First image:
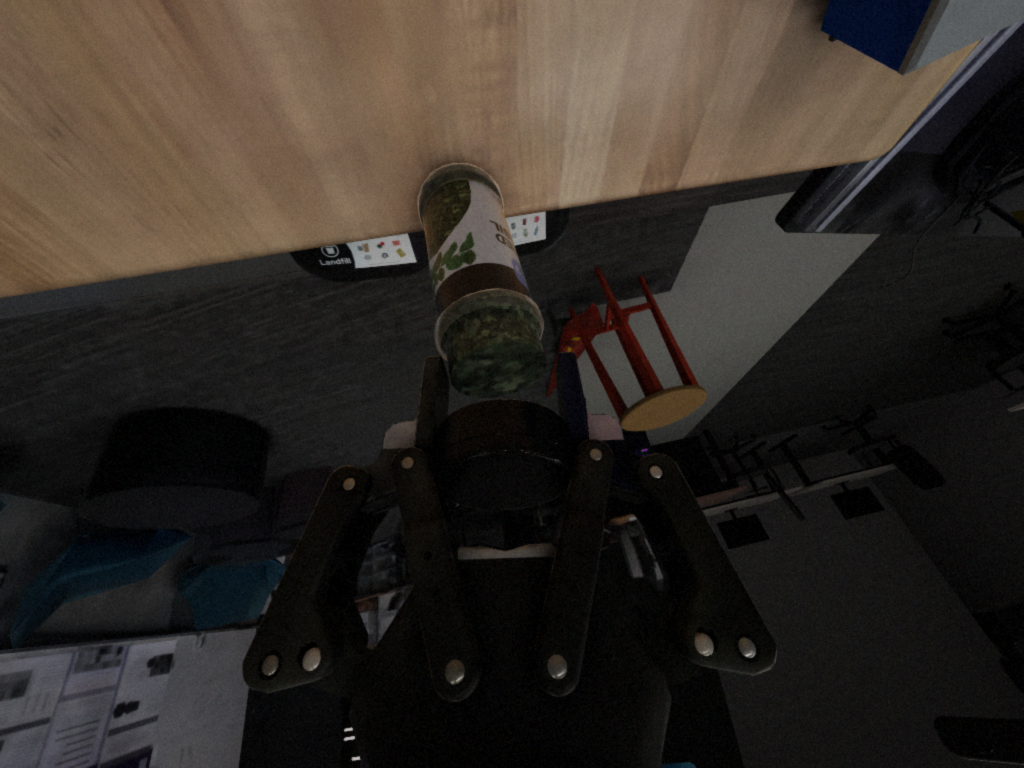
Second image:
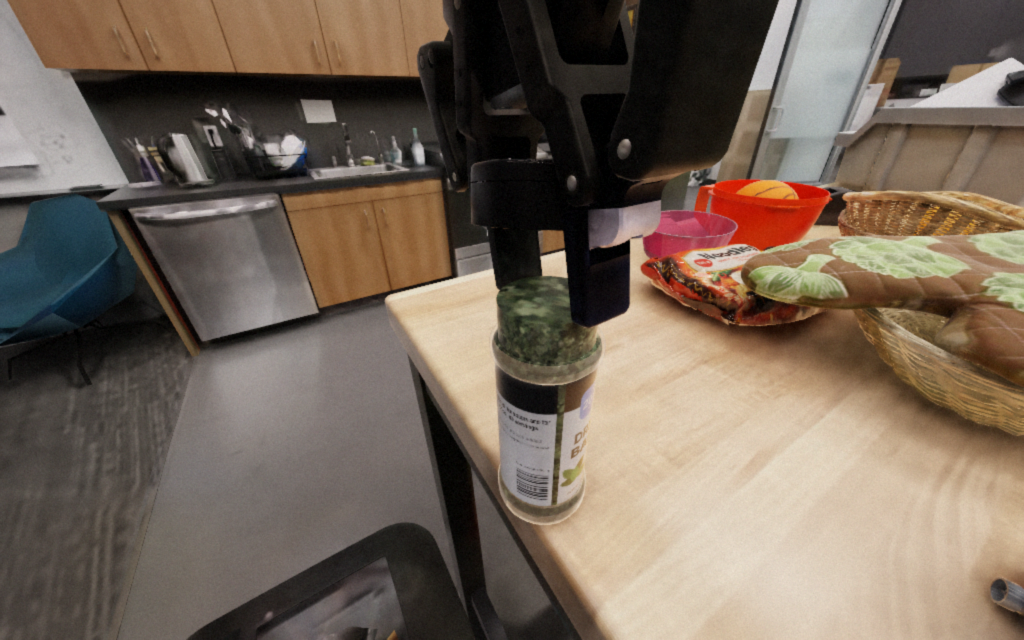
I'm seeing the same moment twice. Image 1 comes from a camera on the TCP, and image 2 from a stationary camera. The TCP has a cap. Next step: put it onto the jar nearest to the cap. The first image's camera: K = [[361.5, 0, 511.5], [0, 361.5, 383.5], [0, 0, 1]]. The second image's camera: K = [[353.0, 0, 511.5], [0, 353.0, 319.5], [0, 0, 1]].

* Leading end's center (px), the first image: (502, 437)
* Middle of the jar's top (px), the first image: (499, 373)
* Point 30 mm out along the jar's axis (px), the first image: (514, 437)
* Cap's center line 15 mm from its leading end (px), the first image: (503, 473)
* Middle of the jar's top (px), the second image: (547, 297)
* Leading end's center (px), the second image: (539, 225)
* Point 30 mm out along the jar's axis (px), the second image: (550, 222)
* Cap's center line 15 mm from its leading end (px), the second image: (541, 181)
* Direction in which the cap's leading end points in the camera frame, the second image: [-0.03, 0.95, 0.32]
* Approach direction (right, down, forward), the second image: [0.02, 0.86, 0.52]
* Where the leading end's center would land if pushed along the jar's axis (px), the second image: (538, 294)
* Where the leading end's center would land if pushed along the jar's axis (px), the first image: (489, 377)

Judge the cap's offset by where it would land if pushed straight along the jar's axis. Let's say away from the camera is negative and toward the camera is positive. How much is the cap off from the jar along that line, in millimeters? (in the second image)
-2.4 mm

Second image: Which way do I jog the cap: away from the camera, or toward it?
toward

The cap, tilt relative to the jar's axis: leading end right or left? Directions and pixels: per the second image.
Left

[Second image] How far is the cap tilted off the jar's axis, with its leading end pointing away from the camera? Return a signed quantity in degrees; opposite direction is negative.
-13

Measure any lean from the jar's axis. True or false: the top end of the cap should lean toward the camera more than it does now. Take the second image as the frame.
True
